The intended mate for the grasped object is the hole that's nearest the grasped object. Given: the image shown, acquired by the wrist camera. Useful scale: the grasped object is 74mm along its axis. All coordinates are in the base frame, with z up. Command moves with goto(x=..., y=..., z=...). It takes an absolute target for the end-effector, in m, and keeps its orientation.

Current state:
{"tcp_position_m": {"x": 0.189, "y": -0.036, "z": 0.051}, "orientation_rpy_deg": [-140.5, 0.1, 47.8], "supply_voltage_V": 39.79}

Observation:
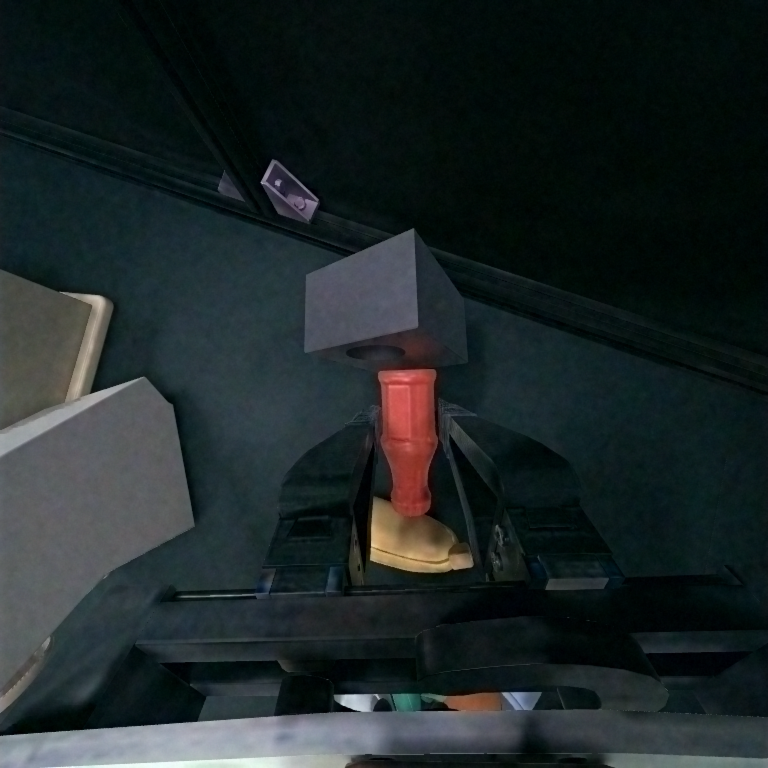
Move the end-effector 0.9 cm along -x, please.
goto(x=0.180, y=-0.036, z=0.051)
